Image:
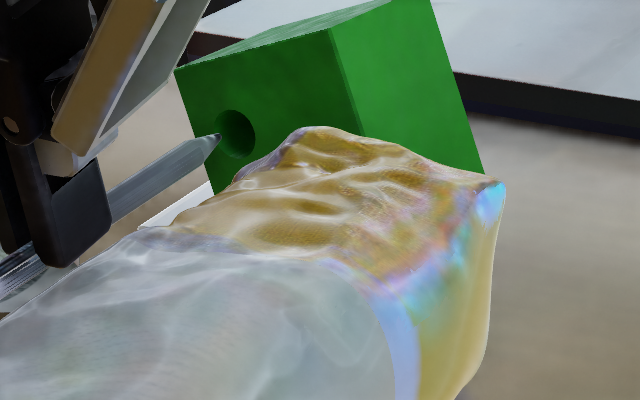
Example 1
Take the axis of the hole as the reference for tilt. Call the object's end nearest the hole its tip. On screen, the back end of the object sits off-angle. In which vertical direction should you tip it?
Up

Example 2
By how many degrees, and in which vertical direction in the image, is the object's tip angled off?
6° up

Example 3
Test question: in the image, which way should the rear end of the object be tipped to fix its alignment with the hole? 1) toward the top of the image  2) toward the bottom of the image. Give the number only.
1

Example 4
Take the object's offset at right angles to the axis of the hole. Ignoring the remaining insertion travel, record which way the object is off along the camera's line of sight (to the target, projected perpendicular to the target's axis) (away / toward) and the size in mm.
Toward, 1 mm

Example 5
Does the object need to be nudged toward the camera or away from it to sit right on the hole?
Away from it

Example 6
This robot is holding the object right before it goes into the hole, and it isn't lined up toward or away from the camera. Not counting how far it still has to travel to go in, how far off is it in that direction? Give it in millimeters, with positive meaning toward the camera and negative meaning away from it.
+1 mm

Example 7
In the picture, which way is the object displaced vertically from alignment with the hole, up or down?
Up

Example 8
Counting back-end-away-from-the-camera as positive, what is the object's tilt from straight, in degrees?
3 degrees

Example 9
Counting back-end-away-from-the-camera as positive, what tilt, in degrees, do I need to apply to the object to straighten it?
-3 degrees
